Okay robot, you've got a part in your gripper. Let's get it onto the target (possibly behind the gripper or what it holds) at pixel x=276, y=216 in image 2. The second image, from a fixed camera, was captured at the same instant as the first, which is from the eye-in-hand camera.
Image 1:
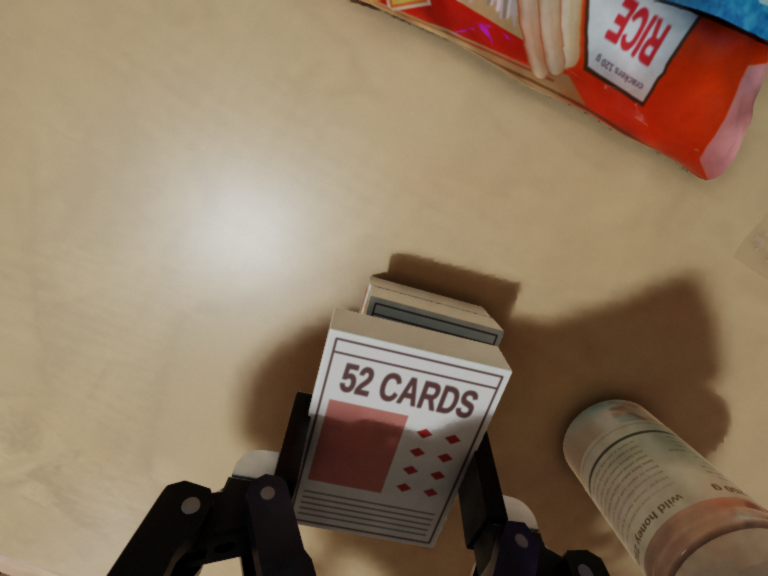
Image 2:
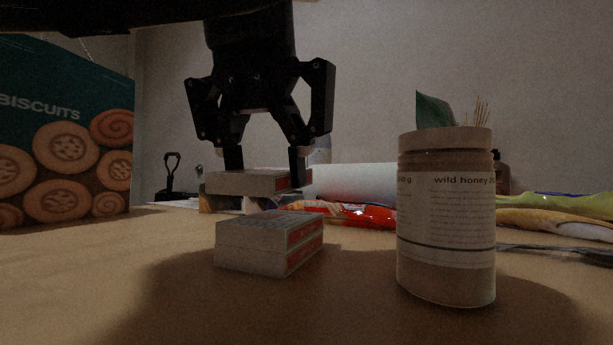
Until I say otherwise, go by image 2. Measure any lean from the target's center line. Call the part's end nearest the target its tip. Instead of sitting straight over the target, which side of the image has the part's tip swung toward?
Right
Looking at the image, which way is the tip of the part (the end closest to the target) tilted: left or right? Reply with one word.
right
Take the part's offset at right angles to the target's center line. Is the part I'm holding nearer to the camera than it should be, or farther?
It's farther than it should be.
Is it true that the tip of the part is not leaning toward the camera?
Yes
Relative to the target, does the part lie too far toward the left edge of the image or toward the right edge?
It lies too far toward the left edge.
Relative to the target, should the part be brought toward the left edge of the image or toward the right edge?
It should be brought toward the right edge.
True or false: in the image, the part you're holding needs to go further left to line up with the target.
False
